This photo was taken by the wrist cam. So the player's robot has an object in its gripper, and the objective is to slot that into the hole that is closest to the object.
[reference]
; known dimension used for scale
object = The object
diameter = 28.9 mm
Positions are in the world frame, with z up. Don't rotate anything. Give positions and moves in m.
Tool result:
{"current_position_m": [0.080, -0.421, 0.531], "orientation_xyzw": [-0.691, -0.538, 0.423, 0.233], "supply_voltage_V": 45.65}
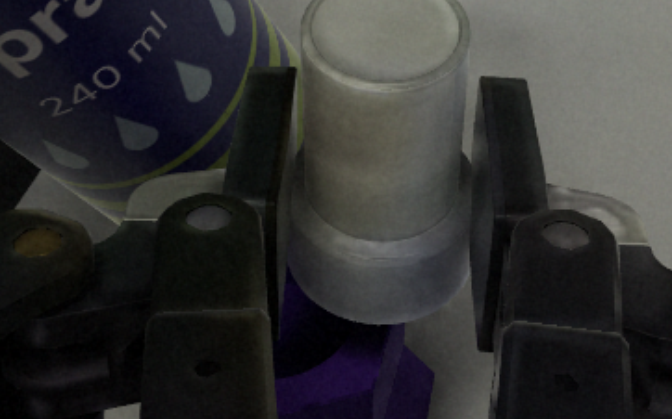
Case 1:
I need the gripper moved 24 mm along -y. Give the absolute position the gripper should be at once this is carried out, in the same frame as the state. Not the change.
[0.080, -0.445, 0.531]
